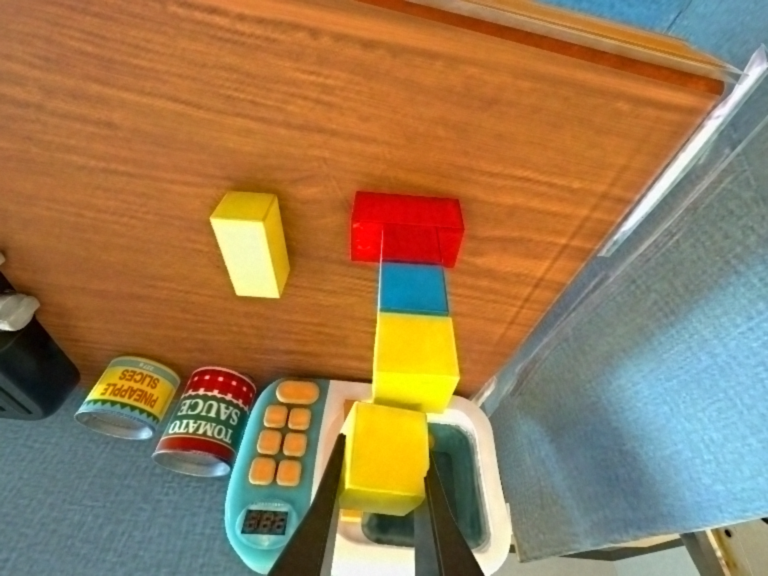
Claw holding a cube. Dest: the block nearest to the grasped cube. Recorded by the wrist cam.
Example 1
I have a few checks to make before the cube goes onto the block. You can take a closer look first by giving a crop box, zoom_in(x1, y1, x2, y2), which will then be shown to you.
zoom_in(280, 310, 540, 570)
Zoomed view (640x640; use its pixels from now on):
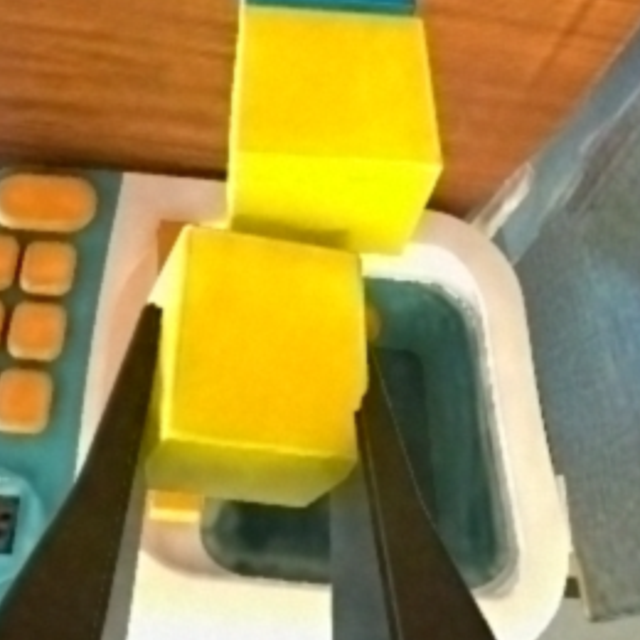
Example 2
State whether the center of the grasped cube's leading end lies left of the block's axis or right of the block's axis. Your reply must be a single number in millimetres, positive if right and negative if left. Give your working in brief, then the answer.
Leading end at [250, 274], block at [325, 210]
Gap along the axis ≈ 3.3 mm
Pushed straight on, it lands at [251, 255]
Its miss has a component of 73.5 px left
Scale that way ≈ 6.18 px/mm
Offset = 73.5 / 6.18 = 11.9 mm
=> -11.9
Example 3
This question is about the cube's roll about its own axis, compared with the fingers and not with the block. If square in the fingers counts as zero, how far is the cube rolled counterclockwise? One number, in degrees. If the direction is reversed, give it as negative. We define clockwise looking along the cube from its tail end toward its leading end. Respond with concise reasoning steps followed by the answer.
Across its leading end, its midline runs from [165, 260] to [332, 288]
Square in the fingers, that would run from [163, 268] to [337, 280]
So it's rolled about 12° clockwise
=> -12
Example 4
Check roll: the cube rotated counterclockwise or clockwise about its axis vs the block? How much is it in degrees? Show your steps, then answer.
Across its leading end, its midline runs from [165, 260] to [332, 288]
Matched to the block, that would run from [163, 268] to [337, 280]
So it's rolled about 12° clockwise
=> clockwise, 12°
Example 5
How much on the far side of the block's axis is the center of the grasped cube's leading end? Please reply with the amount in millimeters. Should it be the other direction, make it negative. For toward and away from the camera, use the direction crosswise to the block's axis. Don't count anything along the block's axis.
16.1
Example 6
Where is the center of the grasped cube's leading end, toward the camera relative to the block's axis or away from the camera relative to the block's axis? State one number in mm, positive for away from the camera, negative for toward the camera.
16.1
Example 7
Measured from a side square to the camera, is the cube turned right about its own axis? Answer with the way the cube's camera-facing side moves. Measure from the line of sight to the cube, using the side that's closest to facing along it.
yes
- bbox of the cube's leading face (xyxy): [147, 220, 364, 319]
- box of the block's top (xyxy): [221, 153, 445, 259]
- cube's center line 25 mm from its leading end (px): [243, 442]
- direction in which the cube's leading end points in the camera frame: [0.04, -0.71, 0.70]
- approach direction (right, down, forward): [0.04, -0.71, 0.71]
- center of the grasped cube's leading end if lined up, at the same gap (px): [325, 230]
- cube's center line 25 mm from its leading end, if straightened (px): [243, 442]
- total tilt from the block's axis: 1°
